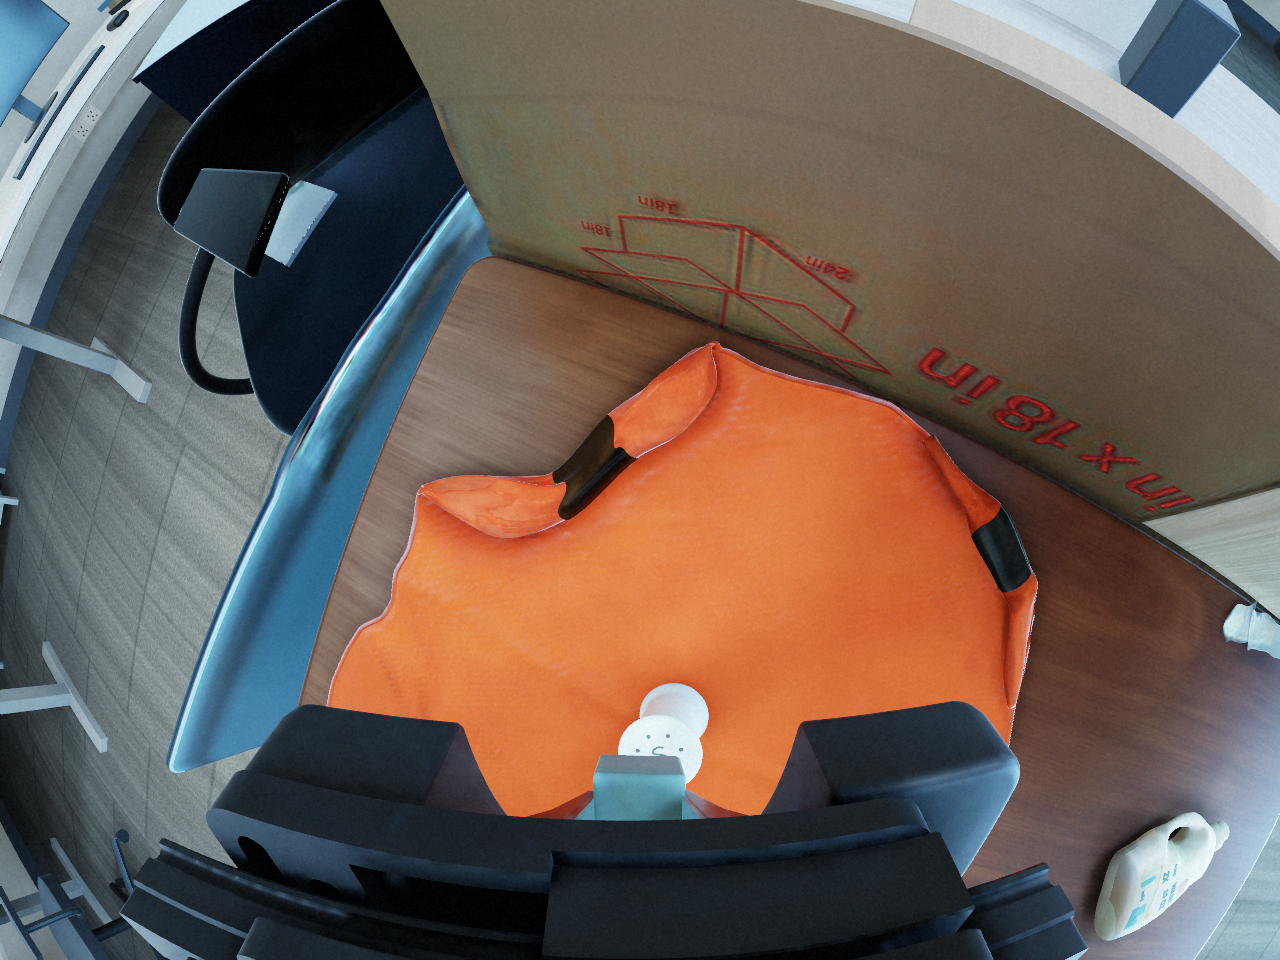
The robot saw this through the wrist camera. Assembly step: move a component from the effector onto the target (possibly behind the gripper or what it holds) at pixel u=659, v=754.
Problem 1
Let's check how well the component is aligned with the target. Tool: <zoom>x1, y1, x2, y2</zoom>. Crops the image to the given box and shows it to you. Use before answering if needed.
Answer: <zoom>540, 670, 750, 880</zoom>
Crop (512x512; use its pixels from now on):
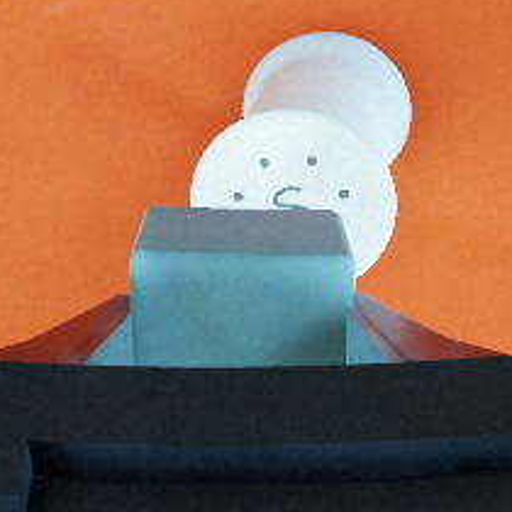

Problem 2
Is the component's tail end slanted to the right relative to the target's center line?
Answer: Yes

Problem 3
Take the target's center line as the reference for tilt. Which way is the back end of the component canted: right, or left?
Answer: It's canted right.

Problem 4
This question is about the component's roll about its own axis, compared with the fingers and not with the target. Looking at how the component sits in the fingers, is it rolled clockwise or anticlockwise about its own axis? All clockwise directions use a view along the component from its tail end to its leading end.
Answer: Clockwise

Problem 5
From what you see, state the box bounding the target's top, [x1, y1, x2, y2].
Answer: [190, 111, 394, 297]

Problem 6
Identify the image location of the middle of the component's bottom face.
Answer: (241, 294)

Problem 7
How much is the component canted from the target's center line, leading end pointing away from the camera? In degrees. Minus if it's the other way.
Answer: 10

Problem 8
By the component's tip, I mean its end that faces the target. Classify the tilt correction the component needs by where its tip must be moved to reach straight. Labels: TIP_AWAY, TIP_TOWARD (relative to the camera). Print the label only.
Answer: TIP_TOWARD

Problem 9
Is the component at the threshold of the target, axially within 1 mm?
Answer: No

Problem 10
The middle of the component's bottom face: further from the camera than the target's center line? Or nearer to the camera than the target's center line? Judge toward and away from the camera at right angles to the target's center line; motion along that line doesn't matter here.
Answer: Further

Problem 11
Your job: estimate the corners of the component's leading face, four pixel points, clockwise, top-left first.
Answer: (145, 202), (342, 207), (335, 379), (141, 374)

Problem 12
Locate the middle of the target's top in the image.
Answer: (291, 206)

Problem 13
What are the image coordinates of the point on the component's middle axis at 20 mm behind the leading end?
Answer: (240, 344)

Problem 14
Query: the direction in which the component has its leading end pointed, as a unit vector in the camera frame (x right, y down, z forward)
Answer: [0.00, 0.26, 0.97]

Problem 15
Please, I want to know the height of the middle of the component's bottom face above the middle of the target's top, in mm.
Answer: 28 mm

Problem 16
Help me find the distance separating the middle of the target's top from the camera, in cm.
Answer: 19.9 cm
